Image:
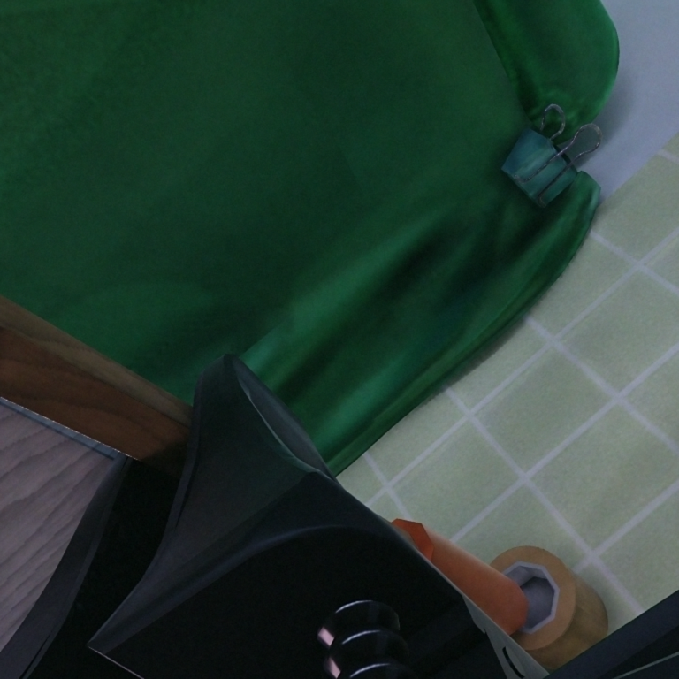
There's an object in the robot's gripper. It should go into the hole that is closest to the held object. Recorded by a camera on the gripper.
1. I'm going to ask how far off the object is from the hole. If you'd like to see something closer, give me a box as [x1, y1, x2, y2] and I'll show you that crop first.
[430, 469, 640, 679]
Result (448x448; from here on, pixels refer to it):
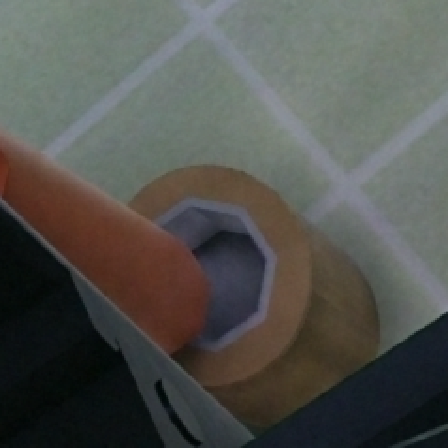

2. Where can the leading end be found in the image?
(154, 295)

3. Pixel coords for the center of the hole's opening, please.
(202, 272)

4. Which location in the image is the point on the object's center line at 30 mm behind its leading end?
(80, 256)

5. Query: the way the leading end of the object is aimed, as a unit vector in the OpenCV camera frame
[0.49, 0.44, 0.75]

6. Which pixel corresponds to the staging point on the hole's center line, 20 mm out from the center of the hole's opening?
(149, 236)

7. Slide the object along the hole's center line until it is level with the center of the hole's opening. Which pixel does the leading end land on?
(164, 301)

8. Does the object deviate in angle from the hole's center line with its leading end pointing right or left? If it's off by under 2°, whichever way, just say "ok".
left

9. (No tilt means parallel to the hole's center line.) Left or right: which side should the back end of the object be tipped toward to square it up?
Left

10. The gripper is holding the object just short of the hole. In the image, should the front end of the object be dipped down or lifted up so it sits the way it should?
down

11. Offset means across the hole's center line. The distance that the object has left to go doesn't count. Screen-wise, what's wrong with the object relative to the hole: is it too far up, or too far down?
It's too far down on the screen.

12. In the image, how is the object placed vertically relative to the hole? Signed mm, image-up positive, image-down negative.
-3.2 mm
